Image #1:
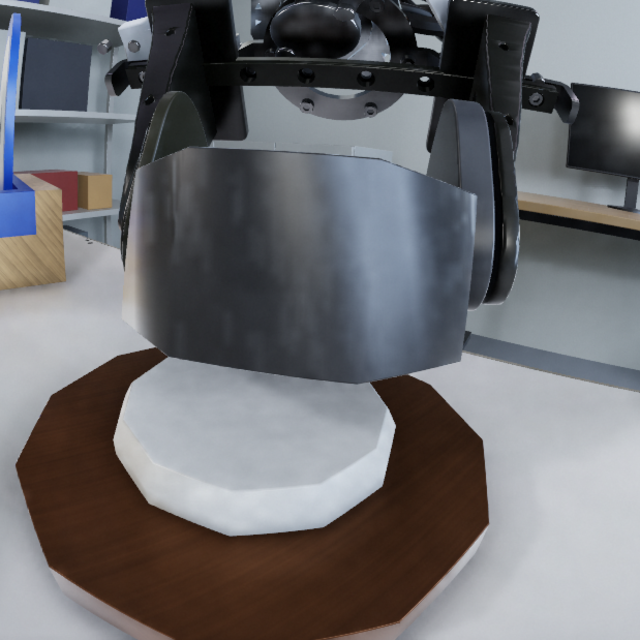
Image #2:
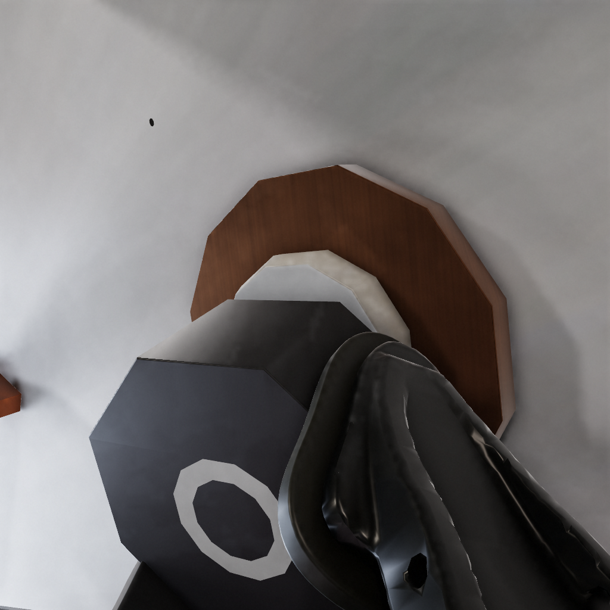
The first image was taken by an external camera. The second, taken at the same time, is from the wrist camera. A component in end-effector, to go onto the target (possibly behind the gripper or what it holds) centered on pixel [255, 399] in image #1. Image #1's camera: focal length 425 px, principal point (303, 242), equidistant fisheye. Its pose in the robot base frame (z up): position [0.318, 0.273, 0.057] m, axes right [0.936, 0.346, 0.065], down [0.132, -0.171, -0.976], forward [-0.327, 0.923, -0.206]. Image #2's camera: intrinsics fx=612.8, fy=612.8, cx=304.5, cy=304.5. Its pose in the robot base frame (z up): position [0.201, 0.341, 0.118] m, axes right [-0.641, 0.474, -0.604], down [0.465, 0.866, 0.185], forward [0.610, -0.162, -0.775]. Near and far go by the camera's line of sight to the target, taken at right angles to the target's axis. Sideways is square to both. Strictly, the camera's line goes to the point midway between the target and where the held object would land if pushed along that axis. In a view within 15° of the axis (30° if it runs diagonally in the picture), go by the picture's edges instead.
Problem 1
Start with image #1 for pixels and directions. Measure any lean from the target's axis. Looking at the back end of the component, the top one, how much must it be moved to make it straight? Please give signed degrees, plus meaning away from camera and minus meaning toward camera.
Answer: -13.5°
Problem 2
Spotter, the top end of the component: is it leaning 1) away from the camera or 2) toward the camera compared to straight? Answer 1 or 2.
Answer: 1
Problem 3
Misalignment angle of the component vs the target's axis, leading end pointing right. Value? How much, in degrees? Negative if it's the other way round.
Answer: -2.6
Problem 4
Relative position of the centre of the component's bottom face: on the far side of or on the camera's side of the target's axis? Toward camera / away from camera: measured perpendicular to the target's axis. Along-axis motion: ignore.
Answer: far side
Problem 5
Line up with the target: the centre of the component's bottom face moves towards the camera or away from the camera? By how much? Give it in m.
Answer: 0.0123 m towards
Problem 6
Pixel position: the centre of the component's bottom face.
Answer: (291, 333)
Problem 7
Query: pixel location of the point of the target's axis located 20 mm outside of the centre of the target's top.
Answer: (258, 291)
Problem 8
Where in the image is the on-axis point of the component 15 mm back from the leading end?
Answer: (299, 256)
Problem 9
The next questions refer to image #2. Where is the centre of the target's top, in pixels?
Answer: (298, 365)
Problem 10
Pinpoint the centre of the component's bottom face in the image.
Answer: (304, 434)
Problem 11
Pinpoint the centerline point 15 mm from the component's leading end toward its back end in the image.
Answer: (269, 476)
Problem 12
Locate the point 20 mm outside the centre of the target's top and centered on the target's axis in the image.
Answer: (236, 391)
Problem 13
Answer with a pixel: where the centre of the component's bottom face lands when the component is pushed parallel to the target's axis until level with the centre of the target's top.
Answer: (325, 422)
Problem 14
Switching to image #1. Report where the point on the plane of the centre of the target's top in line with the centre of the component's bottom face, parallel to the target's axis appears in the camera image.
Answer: (289, 367)
